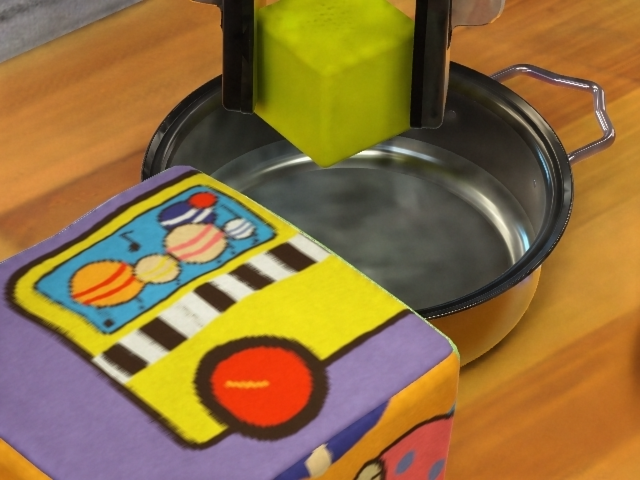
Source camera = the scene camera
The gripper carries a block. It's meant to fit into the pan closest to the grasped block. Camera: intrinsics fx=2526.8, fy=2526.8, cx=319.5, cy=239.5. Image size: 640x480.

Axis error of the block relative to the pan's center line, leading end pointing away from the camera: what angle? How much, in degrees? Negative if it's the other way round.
-1

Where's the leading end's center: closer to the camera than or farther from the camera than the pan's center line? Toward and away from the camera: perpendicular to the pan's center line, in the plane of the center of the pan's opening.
Farther
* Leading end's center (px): (334, 119)
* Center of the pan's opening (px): (357, 176)
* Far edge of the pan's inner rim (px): (359, 49)
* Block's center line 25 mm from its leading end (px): (336, 32)
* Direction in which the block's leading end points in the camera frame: [-0.01, 0.76, 0.65]
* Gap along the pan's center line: 6.4 mm
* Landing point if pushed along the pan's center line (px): (334, 141)
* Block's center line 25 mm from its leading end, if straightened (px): (336, 34)
